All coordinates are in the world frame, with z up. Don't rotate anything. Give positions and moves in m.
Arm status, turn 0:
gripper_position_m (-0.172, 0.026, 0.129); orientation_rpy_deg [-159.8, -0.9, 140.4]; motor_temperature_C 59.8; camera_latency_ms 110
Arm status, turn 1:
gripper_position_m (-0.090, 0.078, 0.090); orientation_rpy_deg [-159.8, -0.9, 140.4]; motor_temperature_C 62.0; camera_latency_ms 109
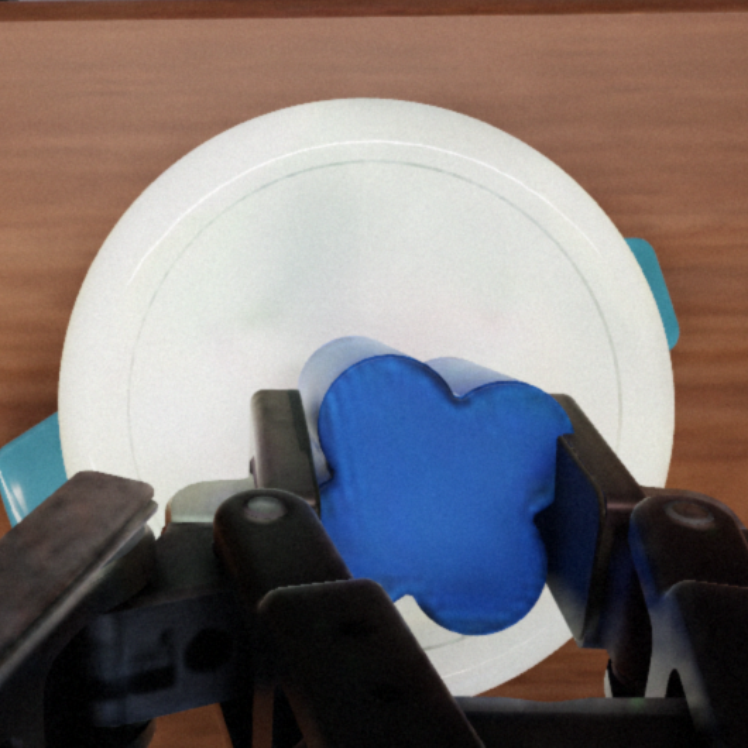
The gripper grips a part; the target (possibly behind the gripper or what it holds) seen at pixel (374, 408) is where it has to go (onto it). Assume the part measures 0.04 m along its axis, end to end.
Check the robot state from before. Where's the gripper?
(-0.090, 0.078, 0.090)
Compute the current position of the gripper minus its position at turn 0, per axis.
(0.082, 0.052, -0.039)
